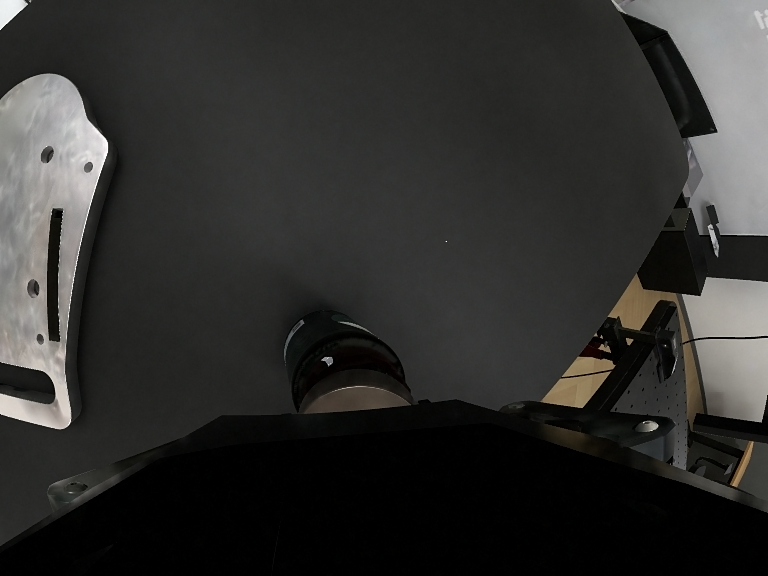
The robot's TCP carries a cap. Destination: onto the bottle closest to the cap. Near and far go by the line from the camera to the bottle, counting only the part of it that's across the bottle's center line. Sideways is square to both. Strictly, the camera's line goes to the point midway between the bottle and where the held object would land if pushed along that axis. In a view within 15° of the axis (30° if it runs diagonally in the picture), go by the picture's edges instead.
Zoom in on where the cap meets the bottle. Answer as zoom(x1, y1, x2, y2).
zoom(250, 310, 440, 500)
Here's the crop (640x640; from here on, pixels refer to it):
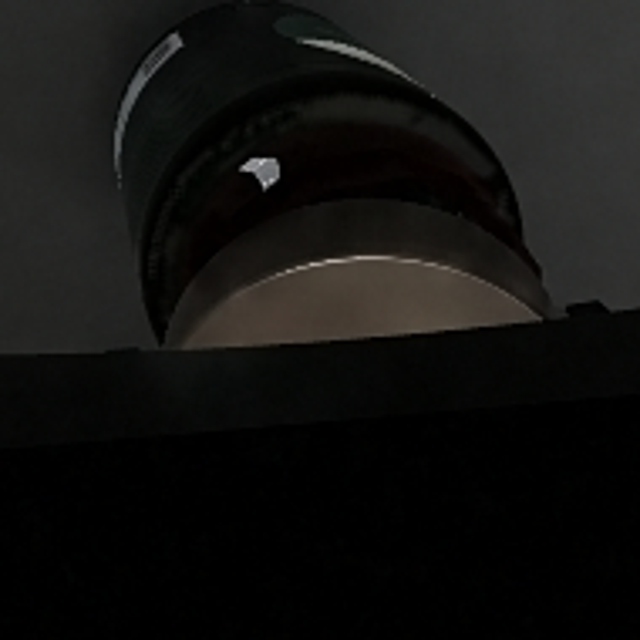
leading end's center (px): [365, 384]
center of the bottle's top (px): [387, 340]
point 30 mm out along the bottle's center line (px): [458, 442]
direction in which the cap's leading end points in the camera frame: [-0.11, -0.13, 0.99]
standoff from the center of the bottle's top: 7.9 mm
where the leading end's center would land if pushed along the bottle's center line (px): [350, 359]
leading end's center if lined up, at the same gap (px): [403, 364]
